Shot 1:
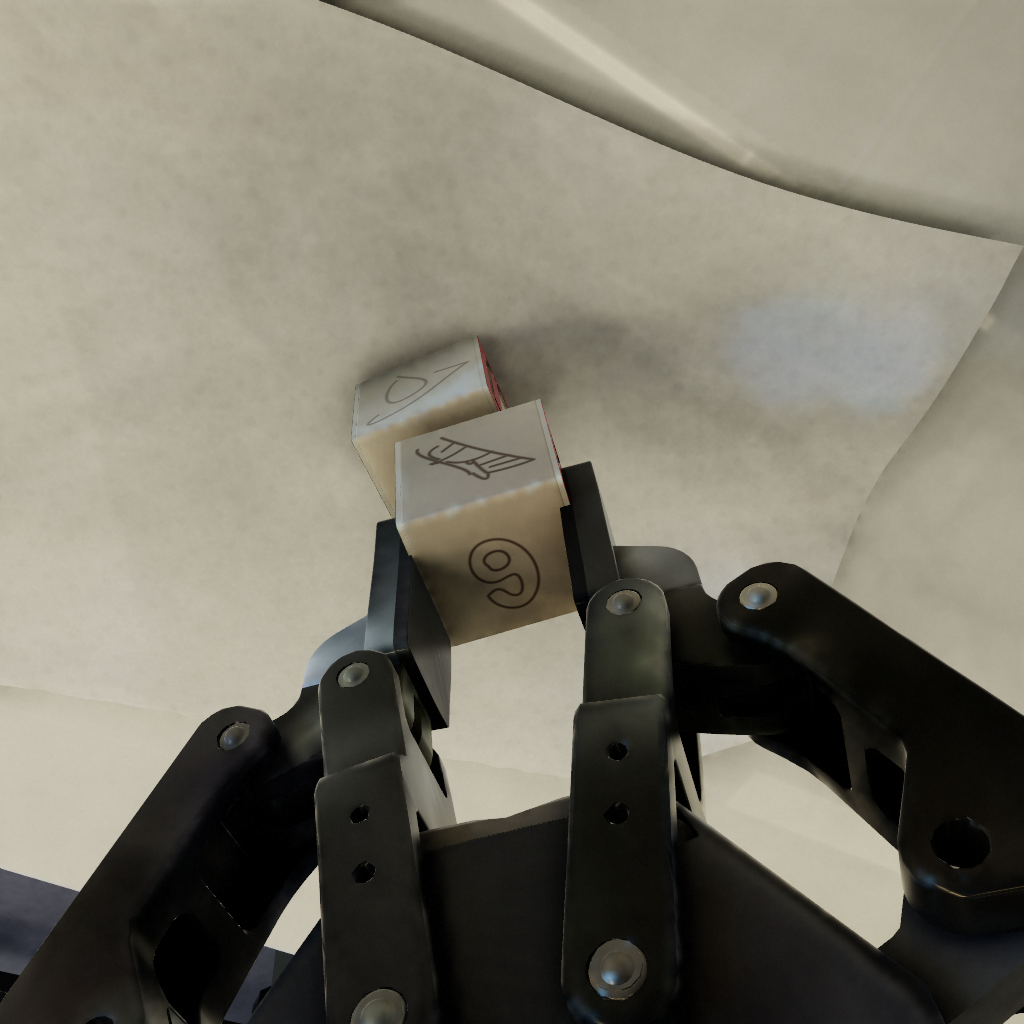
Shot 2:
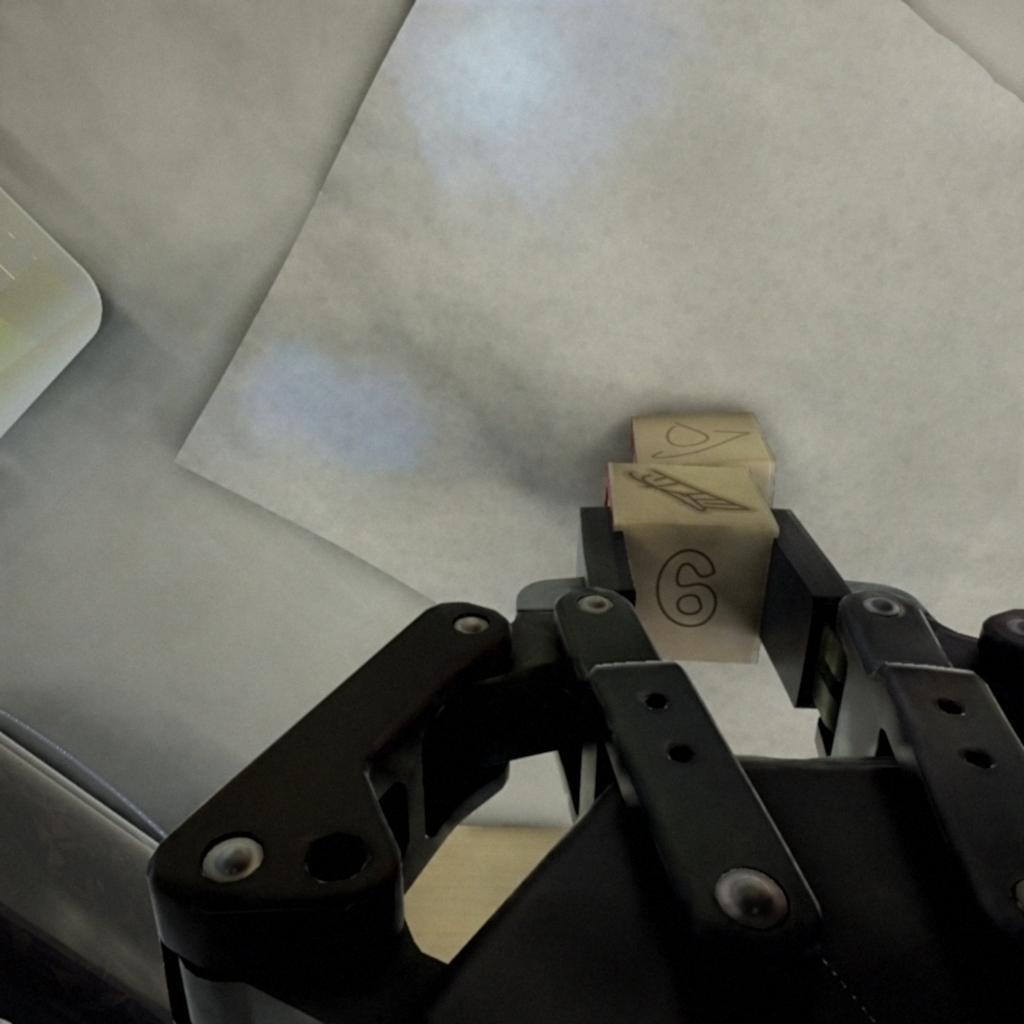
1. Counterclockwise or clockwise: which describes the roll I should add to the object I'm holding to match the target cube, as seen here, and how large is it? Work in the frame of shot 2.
Counterclockwise, 5°.

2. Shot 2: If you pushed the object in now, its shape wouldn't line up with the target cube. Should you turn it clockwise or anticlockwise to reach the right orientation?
Turn it anticlockwise.

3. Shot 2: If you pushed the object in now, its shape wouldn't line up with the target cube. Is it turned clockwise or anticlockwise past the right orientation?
It's turned clockwise past it.

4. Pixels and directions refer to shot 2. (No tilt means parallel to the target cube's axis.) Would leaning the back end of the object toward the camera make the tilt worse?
Yes

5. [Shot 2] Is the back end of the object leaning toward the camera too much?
Yes

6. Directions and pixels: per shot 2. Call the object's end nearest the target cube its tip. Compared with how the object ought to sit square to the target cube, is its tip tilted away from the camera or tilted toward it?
Away from the camera

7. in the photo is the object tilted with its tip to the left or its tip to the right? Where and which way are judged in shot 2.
left

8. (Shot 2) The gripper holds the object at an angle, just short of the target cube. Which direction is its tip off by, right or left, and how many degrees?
Left, 2 degrees

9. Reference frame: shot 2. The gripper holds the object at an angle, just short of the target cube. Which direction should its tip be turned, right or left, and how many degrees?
Right, 2 degrees

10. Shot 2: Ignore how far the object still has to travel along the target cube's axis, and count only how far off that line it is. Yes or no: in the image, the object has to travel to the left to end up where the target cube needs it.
No

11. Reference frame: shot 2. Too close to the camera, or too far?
Too close.

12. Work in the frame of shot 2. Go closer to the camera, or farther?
Farther.
